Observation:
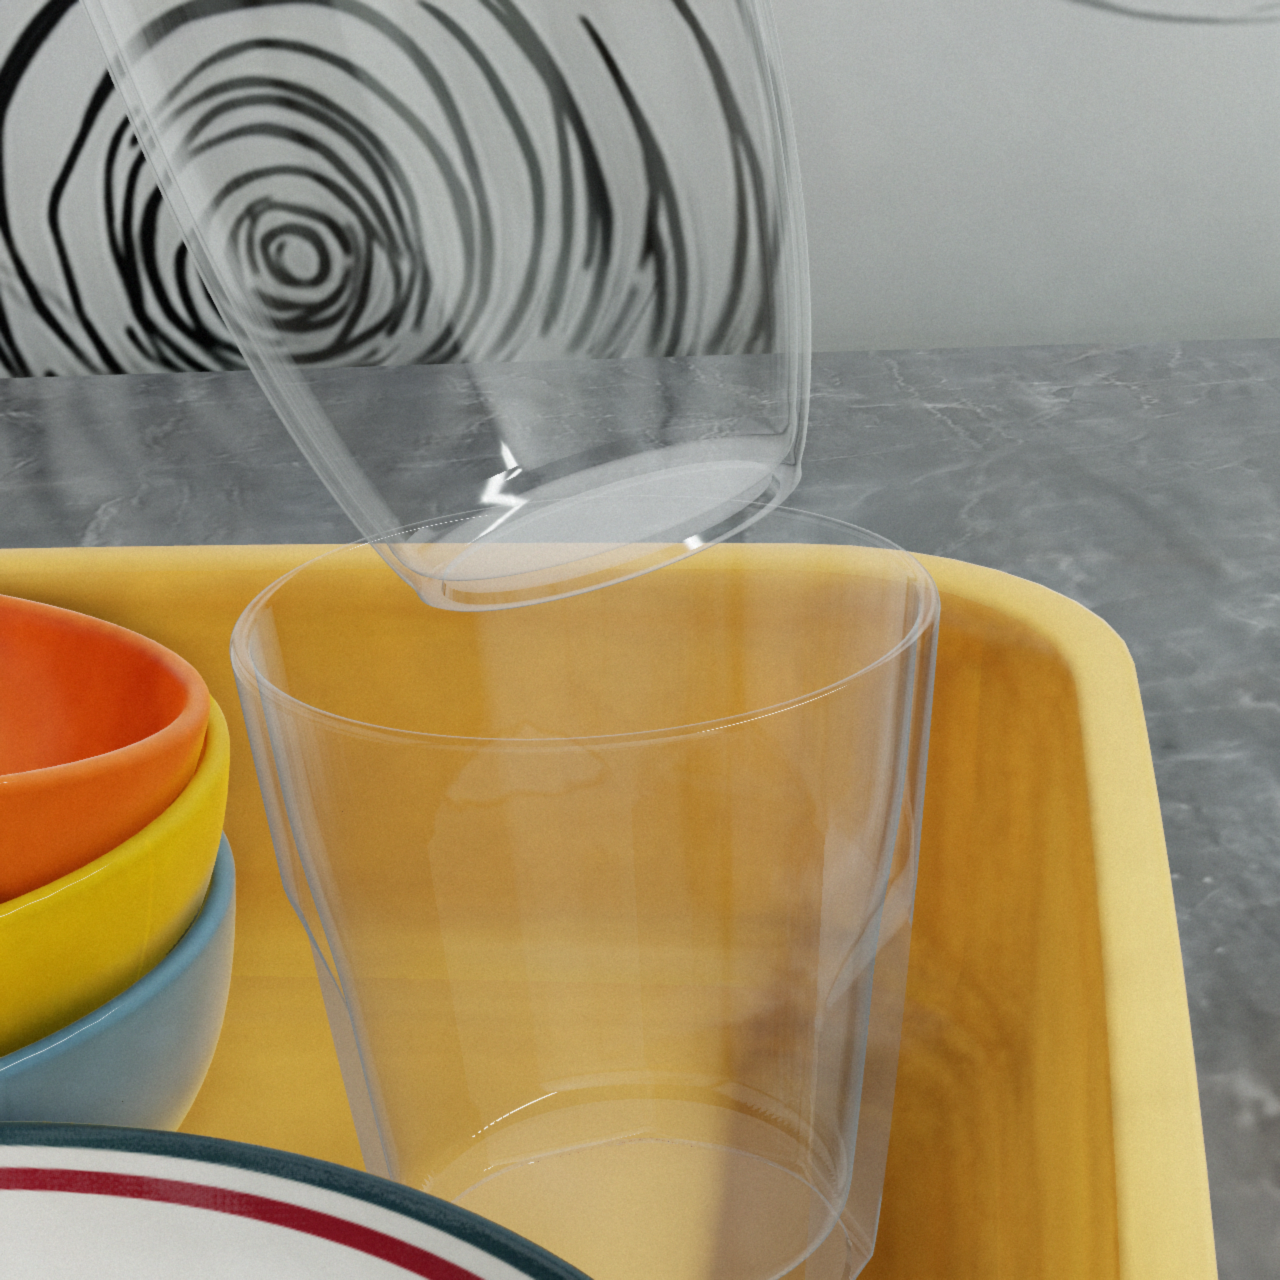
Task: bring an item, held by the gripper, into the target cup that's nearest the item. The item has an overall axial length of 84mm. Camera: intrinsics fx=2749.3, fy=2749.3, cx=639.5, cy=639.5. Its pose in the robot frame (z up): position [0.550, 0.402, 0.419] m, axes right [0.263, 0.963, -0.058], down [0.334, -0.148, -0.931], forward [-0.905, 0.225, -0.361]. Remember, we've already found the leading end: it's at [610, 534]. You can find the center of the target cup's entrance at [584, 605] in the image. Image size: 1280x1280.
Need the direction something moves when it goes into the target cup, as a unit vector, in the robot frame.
[0.00, 0.00, -1.00]
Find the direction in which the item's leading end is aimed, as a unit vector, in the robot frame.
[0.14, 0.22, -0.97]
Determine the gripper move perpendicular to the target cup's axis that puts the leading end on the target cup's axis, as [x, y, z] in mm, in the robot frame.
[-1.0, -3.5, 0.0]
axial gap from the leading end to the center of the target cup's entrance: 9 mm
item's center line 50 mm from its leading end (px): [474, 120]
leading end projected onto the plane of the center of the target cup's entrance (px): [614, 603]
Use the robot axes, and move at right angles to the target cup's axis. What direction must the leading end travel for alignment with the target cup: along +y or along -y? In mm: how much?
-y, 4 mm
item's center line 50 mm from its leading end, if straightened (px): [582, 105]
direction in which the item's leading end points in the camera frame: [0.30, 0.91, 0.27]
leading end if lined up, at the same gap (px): [579, 536]
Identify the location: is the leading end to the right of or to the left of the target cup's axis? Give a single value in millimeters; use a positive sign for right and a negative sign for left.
4
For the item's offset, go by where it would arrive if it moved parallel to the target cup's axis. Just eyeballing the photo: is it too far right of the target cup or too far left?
It's too far right.
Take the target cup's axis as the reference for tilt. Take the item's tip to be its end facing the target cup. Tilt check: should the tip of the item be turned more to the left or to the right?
left
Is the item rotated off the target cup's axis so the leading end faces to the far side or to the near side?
near side
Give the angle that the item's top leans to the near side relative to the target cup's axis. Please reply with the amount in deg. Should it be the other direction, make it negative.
-5
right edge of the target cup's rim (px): [919, 582]
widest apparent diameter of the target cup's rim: 669 px
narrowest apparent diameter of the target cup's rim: 235 px
